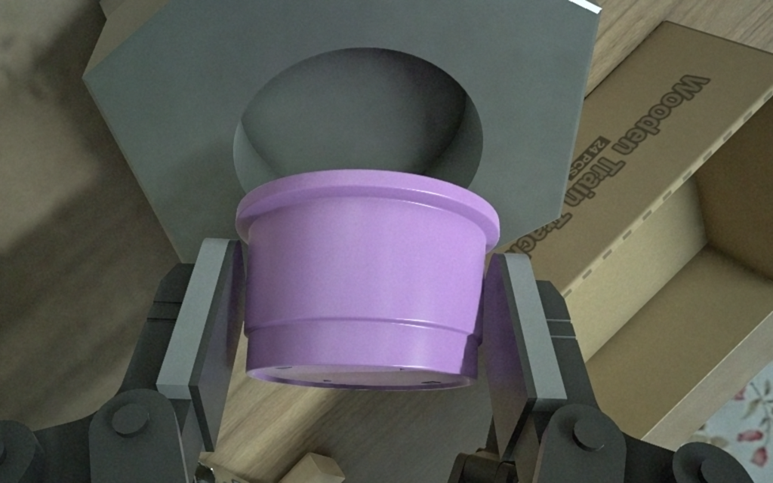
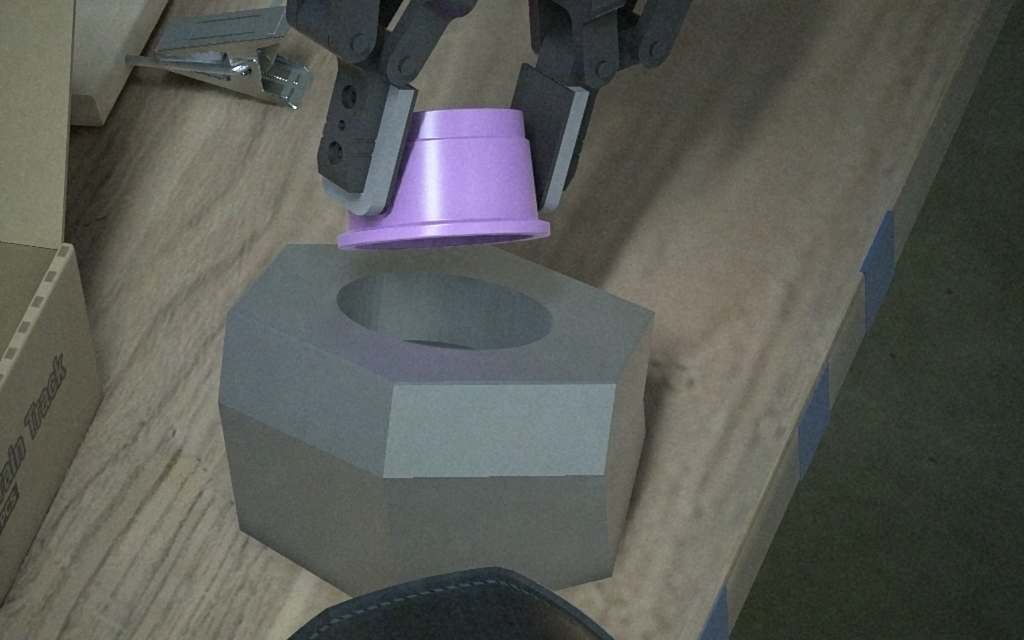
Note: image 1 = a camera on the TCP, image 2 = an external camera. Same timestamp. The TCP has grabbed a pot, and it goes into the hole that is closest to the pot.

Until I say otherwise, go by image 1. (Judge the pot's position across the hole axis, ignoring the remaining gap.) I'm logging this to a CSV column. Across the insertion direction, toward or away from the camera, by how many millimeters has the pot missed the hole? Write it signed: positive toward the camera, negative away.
-3.4
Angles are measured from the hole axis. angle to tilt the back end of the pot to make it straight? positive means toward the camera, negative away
+23°
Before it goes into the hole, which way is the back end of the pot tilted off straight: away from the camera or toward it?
The back end is tilted 23° away from the camera.
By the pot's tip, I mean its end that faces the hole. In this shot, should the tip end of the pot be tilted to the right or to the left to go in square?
It should be tilted to the left.
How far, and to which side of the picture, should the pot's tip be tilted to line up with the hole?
9° to the left
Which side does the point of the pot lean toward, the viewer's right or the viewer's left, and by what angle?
The viewer's right, 9°
